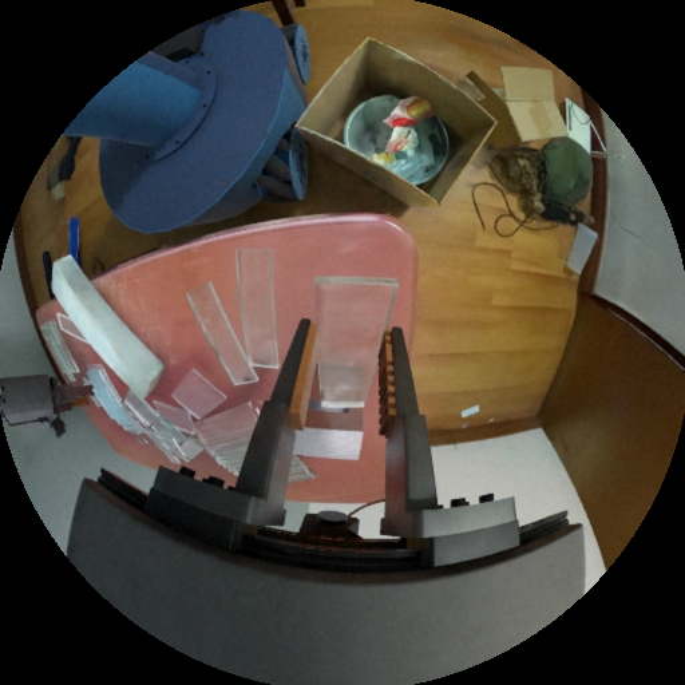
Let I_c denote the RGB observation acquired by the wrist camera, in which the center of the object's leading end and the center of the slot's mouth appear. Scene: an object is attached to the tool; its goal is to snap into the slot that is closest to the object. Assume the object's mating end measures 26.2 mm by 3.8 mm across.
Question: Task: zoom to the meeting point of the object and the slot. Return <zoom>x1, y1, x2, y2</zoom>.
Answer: <zoom>260, 270, 490, 500</zoom>
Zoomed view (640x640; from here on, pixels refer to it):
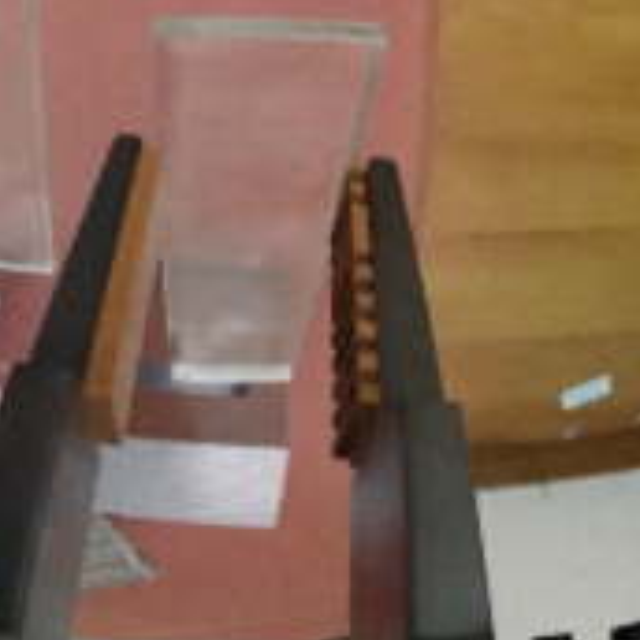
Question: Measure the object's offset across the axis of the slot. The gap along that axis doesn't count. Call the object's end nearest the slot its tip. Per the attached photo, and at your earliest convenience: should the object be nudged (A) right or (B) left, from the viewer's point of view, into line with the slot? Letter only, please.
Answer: B
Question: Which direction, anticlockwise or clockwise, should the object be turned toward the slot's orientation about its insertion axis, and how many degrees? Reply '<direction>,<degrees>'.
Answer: clockwise,5
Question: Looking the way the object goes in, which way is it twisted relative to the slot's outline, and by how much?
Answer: Counterclockwise, 5°
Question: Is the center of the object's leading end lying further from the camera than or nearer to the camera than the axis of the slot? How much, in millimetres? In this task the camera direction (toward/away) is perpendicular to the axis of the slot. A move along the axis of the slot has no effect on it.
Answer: nearer, 1.4 mm
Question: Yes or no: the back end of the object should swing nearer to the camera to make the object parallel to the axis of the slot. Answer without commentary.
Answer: no
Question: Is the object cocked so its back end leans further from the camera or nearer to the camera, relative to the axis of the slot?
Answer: nearer
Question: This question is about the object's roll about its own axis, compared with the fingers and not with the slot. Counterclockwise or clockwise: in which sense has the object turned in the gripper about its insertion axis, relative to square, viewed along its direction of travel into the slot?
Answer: Counterclockwise
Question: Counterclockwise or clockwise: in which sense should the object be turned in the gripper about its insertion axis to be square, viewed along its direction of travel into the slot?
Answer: Clockwise
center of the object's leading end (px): (231, 373)
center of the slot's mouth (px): (180, 377)
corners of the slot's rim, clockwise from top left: (115, 357), (251, 368), (250, 397), (108, 385)
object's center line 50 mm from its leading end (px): (243, 247)
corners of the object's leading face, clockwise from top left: (172, 365), (289, 365), (290, 380), (172, 381)
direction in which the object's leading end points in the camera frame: [-0.04, 0.62, 0.78]
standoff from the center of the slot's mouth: 3.2 mm
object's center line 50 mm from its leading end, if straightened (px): (244, 173)
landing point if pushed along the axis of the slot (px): (230, 383)
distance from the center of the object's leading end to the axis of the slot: 11.3 mm
